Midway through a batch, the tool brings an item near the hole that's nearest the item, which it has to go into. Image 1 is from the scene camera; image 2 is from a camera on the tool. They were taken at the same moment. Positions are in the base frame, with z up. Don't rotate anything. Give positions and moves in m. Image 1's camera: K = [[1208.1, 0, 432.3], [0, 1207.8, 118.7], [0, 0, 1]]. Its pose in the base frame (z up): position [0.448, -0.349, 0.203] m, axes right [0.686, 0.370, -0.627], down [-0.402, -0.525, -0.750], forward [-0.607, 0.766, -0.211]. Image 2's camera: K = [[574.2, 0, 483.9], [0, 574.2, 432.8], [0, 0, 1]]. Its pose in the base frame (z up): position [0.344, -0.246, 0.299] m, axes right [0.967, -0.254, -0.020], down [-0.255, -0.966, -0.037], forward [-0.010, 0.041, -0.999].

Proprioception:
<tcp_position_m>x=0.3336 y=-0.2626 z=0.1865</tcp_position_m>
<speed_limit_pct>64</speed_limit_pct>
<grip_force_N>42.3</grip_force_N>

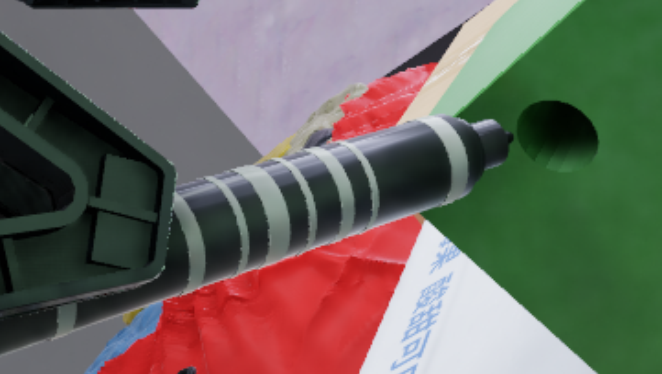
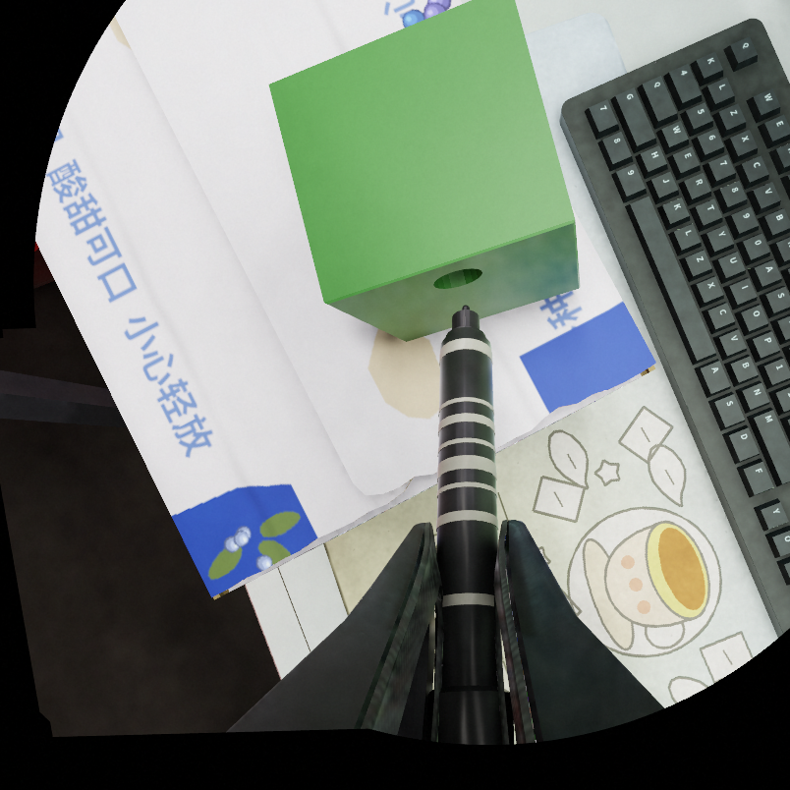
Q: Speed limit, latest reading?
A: 64%

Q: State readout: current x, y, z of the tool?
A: x=0.3336 y=-0.2626 z=0.1865

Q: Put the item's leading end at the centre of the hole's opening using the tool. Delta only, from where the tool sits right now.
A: x=-0.0001 y=0.0093 z=-0.0067
